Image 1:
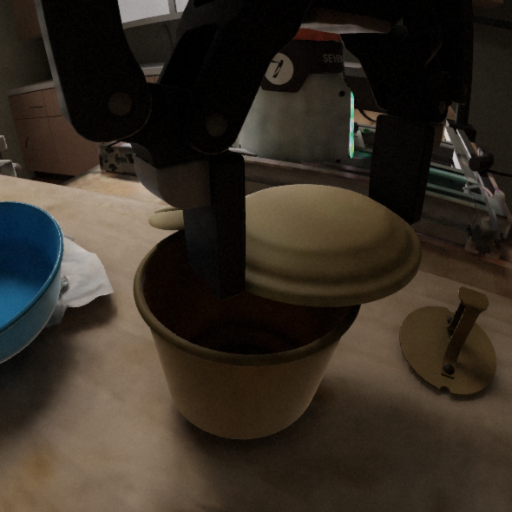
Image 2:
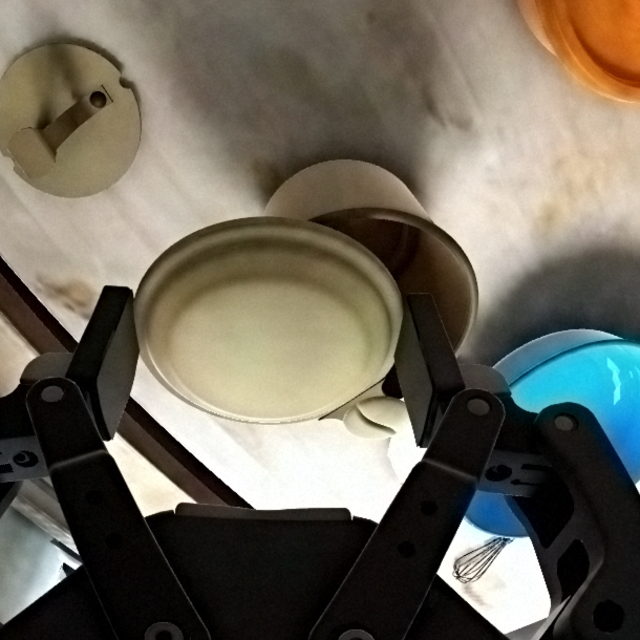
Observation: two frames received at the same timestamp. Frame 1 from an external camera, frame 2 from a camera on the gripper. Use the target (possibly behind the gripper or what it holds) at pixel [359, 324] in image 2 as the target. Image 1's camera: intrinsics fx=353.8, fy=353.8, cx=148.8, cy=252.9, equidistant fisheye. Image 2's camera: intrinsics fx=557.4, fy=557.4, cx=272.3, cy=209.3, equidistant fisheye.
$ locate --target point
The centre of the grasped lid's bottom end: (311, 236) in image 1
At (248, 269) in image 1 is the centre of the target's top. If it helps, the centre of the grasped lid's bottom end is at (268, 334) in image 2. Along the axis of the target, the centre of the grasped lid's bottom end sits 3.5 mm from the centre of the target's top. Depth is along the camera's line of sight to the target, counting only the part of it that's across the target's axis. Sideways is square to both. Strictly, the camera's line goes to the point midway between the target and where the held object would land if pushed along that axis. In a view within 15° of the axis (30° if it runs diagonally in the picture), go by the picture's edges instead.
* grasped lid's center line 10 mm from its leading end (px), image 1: (313, 208)
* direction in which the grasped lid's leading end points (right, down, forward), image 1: [0.16, 0.87, 0.47]
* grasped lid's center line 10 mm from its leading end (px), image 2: (267, 359)
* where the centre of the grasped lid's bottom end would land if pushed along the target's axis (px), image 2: (268, 326)
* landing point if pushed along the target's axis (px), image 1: (310, 245)
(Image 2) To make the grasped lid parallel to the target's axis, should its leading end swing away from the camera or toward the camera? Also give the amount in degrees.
away, 4°
